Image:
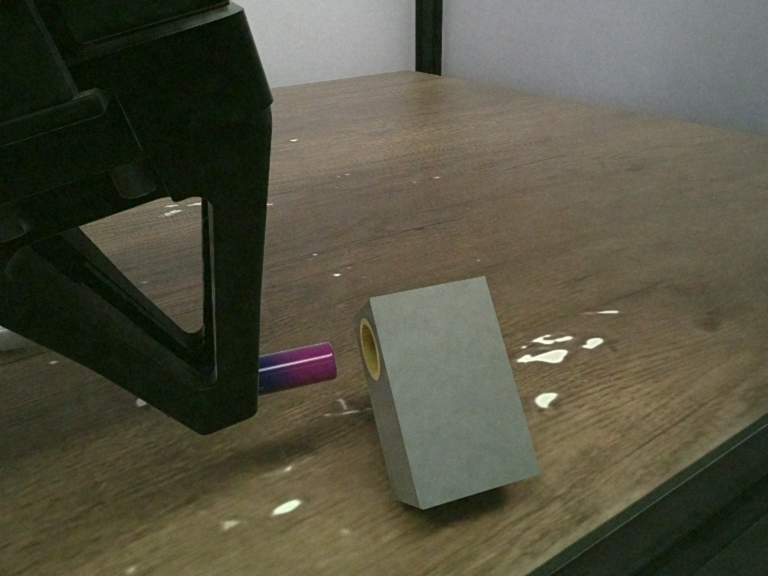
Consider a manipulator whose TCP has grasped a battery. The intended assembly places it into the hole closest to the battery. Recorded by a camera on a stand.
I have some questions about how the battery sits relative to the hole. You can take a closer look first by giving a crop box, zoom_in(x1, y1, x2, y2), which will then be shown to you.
zoom_in(180, 260, 380, 460)
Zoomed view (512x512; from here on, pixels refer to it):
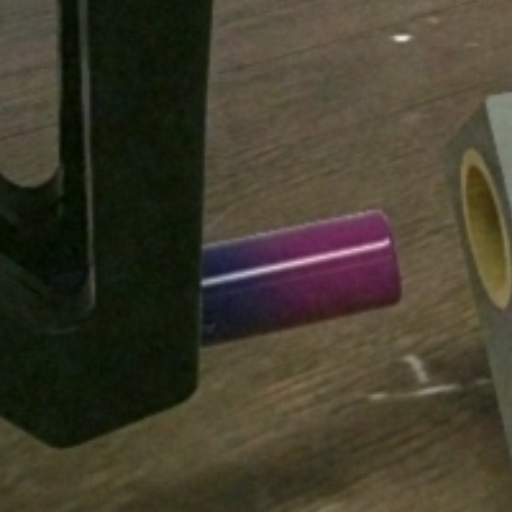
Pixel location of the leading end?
(393, 256)
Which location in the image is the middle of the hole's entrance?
(485, 228)
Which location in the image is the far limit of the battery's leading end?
(386, 257)
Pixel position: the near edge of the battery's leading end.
(400, 254)
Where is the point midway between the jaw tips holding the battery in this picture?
(105, 344)
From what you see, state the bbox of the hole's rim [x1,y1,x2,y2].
[465, 165, 506, 292]
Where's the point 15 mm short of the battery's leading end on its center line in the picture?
(250, 287)
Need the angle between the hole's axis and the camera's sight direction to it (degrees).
76 deg
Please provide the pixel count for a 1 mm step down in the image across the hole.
9.6
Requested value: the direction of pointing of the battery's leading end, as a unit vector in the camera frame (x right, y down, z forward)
[0.95, -0.18, 0.25]
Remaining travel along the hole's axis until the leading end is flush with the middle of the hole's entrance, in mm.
10 mm
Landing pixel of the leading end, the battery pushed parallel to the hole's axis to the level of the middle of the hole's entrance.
(481, 237)
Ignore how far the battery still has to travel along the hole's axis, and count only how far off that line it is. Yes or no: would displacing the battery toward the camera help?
Yes
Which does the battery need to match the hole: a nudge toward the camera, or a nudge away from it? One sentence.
It needs a nudge toward the camera.
